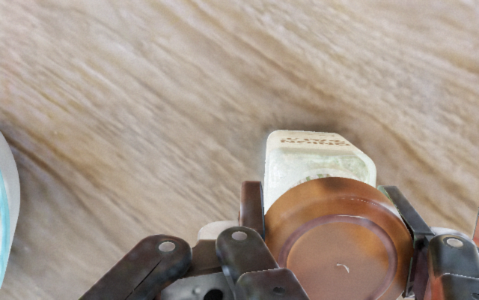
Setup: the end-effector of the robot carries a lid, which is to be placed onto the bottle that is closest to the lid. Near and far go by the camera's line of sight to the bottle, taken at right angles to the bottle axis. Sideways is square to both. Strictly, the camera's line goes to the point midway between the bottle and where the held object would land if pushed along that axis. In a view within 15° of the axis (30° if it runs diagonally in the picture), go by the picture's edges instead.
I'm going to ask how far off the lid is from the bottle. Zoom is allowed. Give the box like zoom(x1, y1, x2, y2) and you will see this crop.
zoom(190, 90, 400, 300)
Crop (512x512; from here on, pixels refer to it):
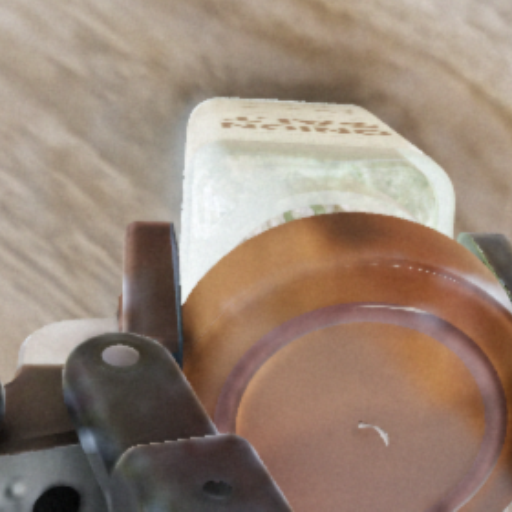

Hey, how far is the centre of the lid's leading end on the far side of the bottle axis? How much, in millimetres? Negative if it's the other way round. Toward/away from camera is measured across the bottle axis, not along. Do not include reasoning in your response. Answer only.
0.6

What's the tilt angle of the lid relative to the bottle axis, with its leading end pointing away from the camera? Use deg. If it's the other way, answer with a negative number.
-15

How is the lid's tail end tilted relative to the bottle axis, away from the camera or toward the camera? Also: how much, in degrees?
15° away
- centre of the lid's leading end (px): (342, 370)
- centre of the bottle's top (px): (327, 323)
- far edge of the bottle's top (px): (374, 446)
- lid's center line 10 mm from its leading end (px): (356, 417)
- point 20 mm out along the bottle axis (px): (345, 370)
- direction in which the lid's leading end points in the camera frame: [0.01, -0.39, 0.92]
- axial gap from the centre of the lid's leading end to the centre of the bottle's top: 18.0 mm
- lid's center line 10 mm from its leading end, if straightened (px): (353, 398)
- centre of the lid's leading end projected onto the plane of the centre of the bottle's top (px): (326, 328)
